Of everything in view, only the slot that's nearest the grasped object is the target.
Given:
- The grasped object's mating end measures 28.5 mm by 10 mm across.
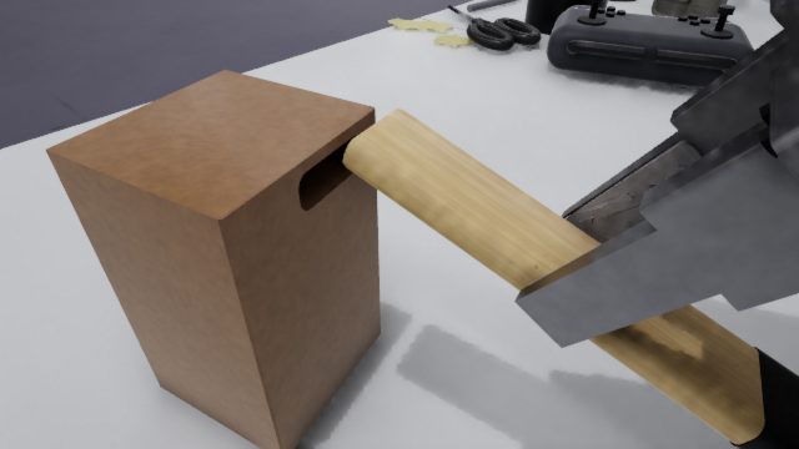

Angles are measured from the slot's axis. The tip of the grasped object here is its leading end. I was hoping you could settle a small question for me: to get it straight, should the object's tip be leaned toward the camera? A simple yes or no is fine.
No
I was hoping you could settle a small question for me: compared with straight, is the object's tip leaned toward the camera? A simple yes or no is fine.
Yes
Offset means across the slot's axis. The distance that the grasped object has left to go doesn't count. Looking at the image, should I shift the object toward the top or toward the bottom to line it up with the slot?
Shift it toward the bottom of the image.
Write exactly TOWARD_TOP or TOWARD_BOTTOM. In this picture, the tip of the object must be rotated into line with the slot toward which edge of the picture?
TOWARD_BOTTOM
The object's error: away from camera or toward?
Away from the camera.
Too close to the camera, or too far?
Too far.
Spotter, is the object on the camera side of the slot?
No
